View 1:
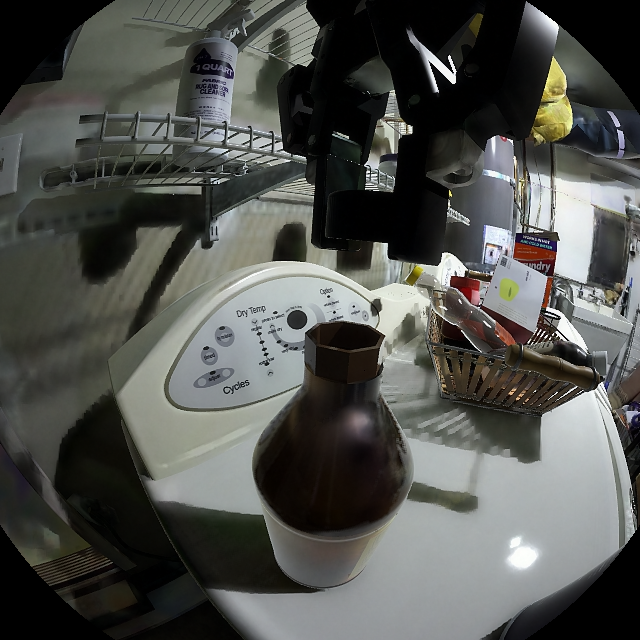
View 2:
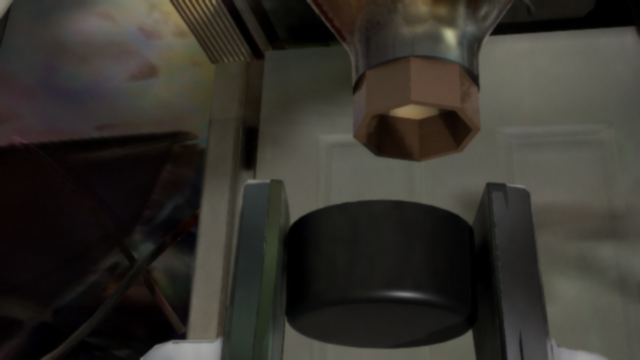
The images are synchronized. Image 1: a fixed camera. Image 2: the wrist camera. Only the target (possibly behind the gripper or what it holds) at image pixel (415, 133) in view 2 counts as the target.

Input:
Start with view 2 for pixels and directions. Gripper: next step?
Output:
Shift the gripped cap 7 mm to the right and 16 mm further from the camera. Then guide it straight on.
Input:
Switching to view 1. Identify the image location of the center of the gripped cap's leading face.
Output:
(369, 240)
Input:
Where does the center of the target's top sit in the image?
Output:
(345, 334)
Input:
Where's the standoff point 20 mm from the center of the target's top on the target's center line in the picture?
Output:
(350, 270)
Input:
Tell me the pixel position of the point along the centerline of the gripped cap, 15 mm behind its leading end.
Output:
(372, 197)
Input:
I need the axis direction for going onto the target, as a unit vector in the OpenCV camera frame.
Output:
[-0.04, 0.94, 0.34]
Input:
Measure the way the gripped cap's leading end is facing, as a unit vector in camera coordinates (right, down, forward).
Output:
[-0.05, 0.94, 0.34]
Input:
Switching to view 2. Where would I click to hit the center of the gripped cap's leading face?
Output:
(379, 236)
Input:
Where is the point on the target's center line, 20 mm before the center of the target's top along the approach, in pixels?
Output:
(418, 225)
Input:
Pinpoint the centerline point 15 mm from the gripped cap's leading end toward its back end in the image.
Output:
(380, 324)
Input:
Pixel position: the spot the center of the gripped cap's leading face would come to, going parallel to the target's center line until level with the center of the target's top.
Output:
(379, 91)
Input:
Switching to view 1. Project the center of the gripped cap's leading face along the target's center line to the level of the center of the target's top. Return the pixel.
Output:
(363, 318)
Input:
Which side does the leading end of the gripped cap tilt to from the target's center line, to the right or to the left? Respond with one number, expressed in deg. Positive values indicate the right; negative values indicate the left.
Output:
-0.6
